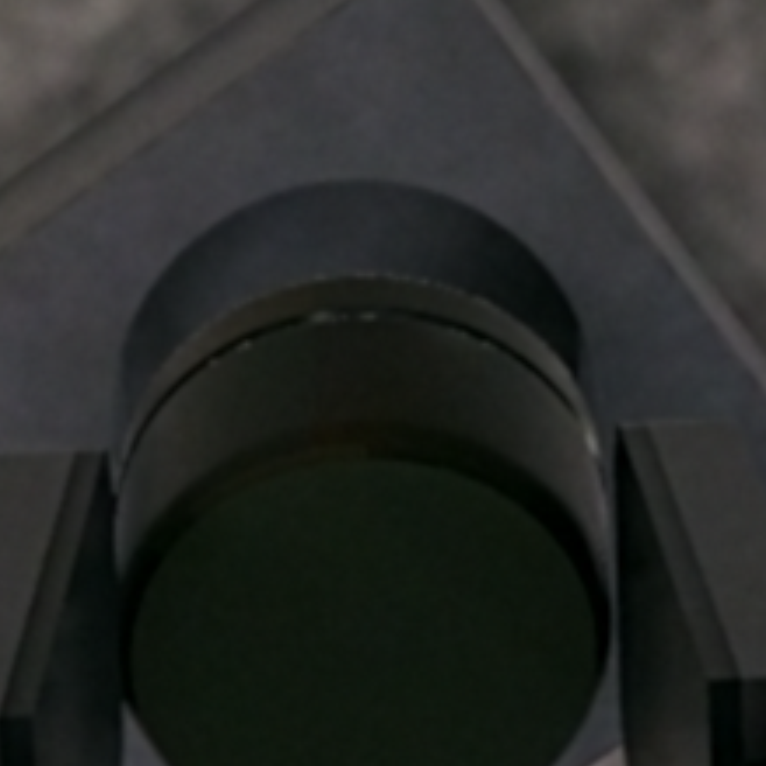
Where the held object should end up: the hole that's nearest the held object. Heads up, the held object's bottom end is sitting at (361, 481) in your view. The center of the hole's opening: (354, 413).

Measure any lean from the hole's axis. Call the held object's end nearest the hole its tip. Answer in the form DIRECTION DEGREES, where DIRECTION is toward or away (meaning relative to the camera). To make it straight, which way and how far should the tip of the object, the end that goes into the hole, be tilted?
away 11
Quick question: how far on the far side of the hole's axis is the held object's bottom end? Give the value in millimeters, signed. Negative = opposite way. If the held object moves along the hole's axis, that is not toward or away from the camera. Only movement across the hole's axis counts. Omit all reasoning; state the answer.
-3
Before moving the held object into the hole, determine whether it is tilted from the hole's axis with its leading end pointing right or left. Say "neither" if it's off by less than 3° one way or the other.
neither
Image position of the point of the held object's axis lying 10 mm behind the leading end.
(363, 573)
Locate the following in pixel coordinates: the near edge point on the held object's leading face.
(348, 270)
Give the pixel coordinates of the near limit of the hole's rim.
(341, 179)
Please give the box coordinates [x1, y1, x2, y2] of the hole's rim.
[111, 180, 595, 639]
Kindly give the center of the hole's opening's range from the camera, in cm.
19.8 cm
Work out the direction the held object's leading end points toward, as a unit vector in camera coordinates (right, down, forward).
[-0.06, -0.34, 0.94]
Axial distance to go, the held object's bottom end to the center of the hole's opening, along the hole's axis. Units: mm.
20 mm
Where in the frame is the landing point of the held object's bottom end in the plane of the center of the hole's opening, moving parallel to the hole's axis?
(355, 371)
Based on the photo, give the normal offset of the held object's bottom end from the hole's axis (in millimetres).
3
